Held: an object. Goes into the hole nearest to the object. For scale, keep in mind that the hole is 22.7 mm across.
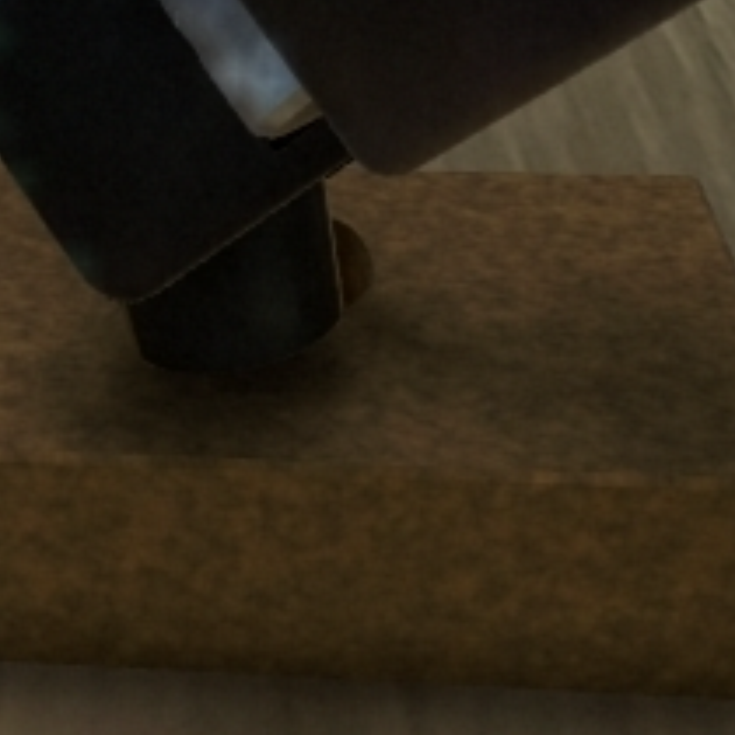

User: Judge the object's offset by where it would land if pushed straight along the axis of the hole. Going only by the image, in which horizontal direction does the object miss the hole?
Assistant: Rightward
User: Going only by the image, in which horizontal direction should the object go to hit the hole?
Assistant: Leftward
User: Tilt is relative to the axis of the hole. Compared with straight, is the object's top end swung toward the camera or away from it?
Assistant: The top end is swung away from the camera.
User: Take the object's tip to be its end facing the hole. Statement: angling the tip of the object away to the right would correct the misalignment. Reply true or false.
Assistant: false
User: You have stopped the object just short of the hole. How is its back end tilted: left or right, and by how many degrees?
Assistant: Left, 12°
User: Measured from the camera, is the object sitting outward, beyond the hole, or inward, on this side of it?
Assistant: Inward
